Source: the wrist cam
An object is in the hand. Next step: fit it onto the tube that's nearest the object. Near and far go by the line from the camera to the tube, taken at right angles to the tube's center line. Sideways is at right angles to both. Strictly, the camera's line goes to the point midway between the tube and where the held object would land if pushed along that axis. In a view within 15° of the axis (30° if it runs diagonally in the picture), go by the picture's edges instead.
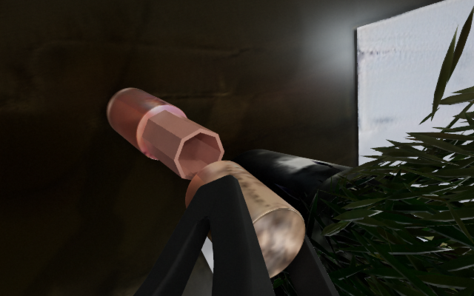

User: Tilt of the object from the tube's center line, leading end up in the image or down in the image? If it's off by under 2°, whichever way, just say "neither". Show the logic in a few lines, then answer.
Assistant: Leading end at (217, 192)
30 mm back along its center line: (261, 235)
If it were straight, that would be at (266, 228)
The difference has a component of 8.9 px down in the image
At about 3.26 px/mm, that's 8.9 / 3.26 = 2.7 mm
Its rear end leans asin(2.7 / 30) = 5° that way, so its leading end points up in the image
Answer: Up
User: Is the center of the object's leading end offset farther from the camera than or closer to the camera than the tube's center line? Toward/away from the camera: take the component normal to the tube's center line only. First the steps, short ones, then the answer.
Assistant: Leading end at (217, 192), tube at (200, 155)
Gap along the axis ≈ 6.7 mm
Pushed straight on, it lands at (208, 185)
Its miss has a component of 23.6 px farther from the camera
Scale that way ≈ 2.16 px/mm
Offset = 23.6 / 2.16 = 10.9 mm
Answer: Farther
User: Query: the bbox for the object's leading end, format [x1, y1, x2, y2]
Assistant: [184, 159, 247, 222]
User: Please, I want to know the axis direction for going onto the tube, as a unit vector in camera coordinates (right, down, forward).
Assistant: [-0.55, -0.29, 0.79]
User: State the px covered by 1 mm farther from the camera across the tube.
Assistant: 2.3
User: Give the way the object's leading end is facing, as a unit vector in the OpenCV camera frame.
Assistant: [-0.50, -0.36, 0.79]
